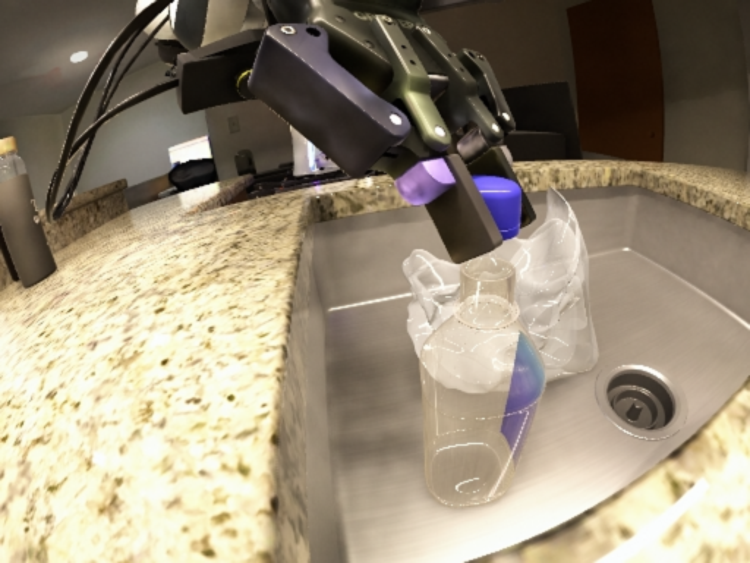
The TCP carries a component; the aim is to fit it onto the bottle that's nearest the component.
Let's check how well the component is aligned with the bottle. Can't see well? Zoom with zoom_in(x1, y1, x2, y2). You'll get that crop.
zoom_in(400, 160, 580, 340)
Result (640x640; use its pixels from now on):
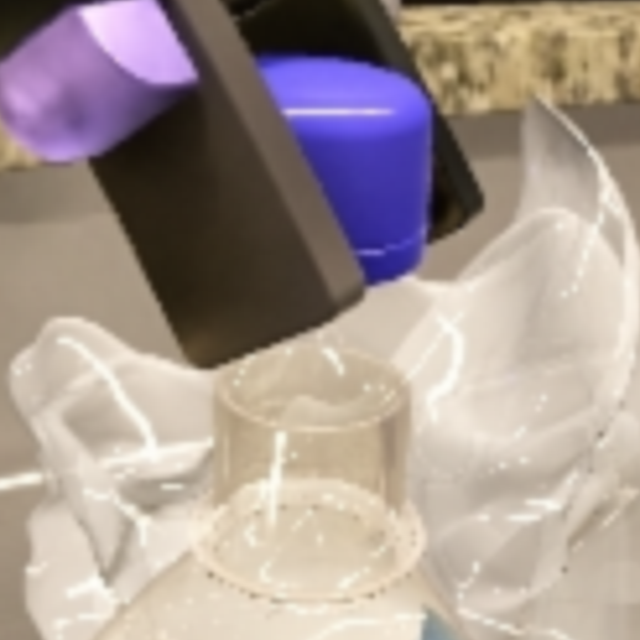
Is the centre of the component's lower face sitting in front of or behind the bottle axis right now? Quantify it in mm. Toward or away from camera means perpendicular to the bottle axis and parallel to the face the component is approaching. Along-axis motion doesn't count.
Behind, 1.4 mm
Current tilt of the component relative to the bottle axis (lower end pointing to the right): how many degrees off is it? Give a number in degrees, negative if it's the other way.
-3
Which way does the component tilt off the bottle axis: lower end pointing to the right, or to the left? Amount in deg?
Left, 3°
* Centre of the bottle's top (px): (312, 385)
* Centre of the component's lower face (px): (300, 240)
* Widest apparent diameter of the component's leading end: 249 px
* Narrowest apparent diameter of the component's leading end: 89 px
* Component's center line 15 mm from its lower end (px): (306, 118)
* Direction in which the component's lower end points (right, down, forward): [0.08, 0.86, 0.50]
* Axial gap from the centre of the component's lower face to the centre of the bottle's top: 18.3 mm
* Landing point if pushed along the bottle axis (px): (299, 380)
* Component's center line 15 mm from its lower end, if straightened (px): (298, 116)
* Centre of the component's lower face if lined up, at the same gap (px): (314, 244)
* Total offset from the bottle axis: 2.2 mm
